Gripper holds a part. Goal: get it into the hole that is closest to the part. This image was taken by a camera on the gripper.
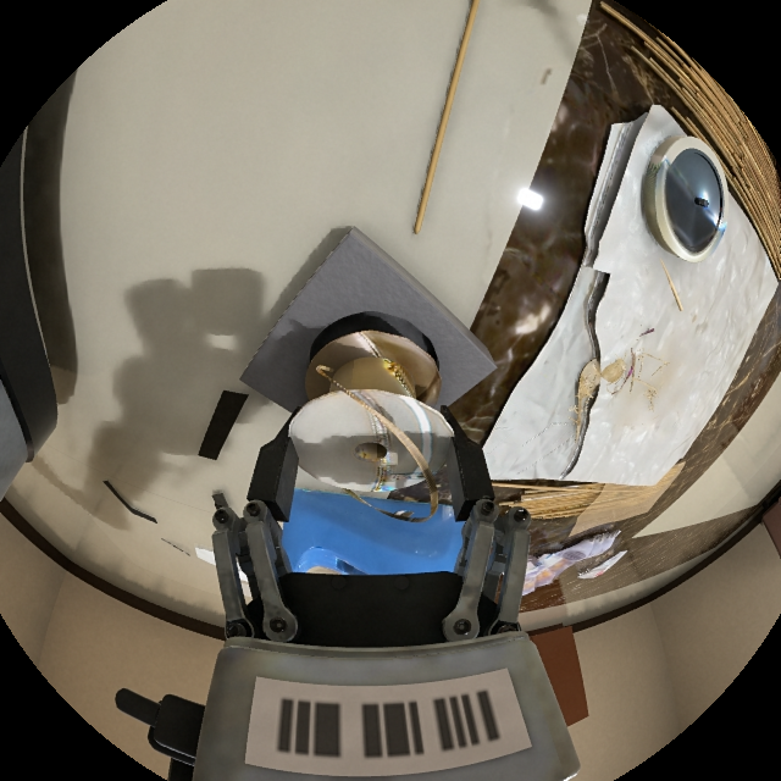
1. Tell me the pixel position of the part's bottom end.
(373, 389)
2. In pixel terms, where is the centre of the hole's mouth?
(372, 373)
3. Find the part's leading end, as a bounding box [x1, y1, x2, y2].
[305, 330, 441, 432]
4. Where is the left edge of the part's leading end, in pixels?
(305, 386)
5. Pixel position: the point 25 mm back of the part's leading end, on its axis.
(372, 422)
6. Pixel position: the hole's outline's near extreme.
(375, 311)
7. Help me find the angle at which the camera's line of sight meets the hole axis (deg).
34
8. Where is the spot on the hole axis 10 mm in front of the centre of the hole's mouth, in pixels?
(372, 383)
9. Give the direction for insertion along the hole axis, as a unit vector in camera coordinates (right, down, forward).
[-0.02, -0.61, 0.79]
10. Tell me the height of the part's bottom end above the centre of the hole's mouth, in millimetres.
15
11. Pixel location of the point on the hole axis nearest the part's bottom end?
(372, 388)
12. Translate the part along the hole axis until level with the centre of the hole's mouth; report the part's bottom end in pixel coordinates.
(374, 374)
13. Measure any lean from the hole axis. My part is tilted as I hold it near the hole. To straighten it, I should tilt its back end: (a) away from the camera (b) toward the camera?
b
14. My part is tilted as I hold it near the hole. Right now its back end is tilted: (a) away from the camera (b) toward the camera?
a
